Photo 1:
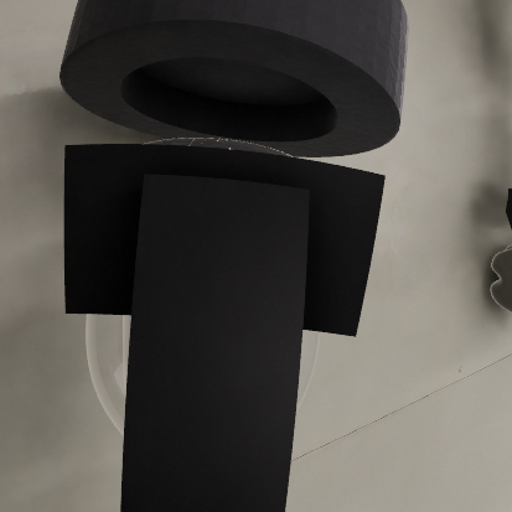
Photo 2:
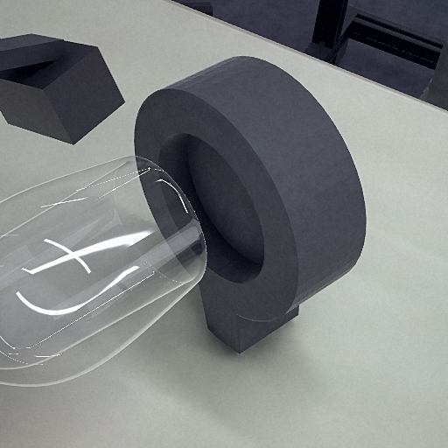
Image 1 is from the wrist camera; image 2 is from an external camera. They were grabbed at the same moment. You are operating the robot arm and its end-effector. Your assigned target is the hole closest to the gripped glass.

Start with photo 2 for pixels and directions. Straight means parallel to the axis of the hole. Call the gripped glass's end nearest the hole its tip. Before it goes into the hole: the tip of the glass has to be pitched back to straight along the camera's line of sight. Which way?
Toward the lens
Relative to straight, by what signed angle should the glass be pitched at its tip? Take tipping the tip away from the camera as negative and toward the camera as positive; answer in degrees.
+4.6°
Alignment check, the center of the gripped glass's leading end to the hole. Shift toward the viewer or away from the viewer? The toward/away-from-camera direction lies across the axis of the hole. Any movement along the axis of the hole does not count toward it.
away
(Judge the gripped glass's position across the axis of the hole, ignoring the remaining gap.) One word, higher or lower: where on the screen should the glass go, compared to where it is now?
lower
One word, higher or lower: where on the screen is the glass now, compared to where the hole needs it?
higher
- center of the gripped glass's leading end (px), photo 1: [215, 167]
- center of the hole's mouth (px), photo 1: [228, 106]
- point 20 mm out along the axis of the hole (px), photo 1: [219, 162]
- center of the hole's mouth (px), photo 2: [208, 209]
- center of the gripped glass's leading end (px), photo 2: [158, 221]
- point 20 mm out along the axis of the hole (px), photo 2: [169, 231]
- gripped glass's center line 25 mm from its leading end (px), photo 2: [107, 250]
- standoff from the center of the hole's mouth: 23 mm
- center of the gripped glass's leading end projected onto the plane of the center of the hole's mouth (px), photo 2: [204, 196]
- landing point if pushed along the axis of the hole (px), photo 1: [227, 98]
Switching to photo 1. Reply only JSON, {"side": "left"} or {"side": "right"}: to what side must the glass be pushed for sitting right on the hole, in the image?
{"side": "right"}
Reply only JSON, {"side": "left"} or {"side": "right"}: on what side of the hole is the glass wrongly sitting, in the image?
{"side": "left"}
